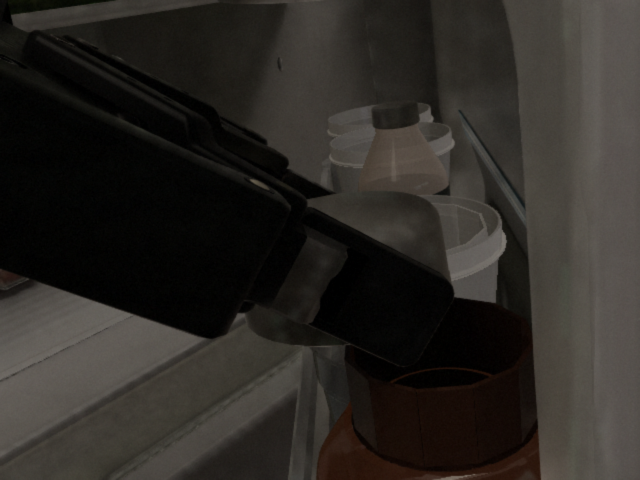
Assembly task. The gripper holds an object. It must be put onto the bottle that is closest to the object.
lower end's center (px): (348, 301)
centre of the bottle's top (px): (436, 338)
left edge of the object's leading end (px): (246, 313)
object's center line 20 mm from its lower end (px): (337, 228)
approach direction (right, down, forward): [0.13, 0.93, 0.34]
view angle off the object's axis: 69°
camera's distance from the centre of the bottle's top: 17.8 cm
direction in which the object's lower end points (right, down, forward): [0.15, 0.95, 0.28]
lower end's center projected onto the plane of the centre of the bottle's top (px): (352, 331)
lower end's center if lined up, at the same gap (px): (434, 306)
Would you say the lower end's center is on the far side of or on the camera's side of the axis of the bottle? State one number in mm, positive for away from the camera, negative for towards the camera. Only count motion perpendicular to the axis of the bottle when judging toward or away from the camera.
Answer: 8.3
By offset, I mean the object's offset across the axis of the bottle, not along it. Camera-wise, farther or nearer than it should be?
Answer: Farther
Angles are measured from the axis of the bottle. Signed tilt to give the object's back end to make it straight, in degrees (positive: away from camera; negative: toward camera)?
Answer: -4°
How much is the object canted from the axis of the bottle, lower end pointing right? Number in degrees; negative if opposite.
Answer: 1
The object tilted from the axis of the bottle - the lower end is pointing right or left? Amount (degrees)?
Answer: right, 1°
